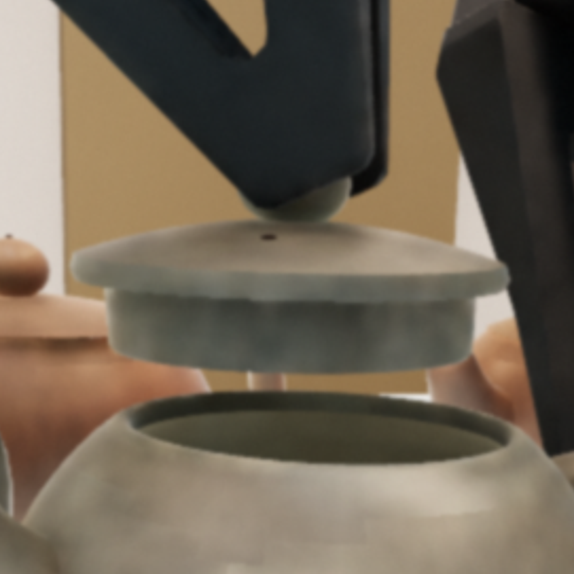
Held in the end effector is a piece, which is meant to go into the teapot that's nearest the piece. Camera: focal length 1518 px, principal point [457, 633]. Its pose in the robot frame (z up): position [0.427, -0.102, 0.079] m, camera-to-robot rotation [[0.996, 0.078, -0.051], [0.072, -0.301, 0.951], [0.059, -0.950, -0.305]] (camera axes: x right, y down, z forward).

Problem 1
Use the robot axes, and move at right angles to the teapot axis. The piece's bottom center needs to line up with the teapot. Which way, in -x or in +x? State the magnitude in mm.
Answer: 4 mm +x
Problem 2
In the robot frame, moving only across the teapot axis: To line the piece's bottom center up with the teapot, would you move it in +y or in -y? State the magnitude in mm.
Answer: 0 mm
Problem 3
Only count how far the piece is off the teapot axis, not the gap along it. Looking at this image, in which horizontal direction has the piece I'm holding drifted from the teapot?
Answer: To the left.
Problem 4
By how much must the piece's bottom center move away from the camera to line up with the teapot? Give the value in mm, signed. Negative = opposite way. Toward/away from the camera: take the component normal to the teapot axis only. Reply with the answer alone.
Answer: -1
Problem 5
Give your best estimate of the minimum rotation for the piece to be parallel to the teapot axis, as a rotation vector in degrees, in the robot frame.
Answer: [0, 1, 0]
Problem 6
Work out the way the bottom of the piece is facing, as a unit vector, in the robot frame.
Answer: [0.03, -0.01, -1.00]
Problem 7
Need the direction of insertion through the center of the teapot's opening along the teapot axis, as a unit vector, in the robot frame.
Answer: [0.00, 0.00, -1.00]
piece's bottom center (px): [292, 349]
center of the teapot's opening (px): [323, 426]
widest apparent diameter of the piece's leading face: 364 px
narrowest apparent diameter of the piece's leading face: 44 px
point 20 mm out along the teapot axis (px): [328, 258]
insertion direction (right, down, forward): [-0.06, 0.95, 0.31]
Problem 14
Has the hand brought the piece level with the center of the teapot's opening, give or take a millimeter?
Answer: no
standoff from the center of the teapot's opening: 9 mm
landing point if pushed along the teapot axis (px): [291, 423]
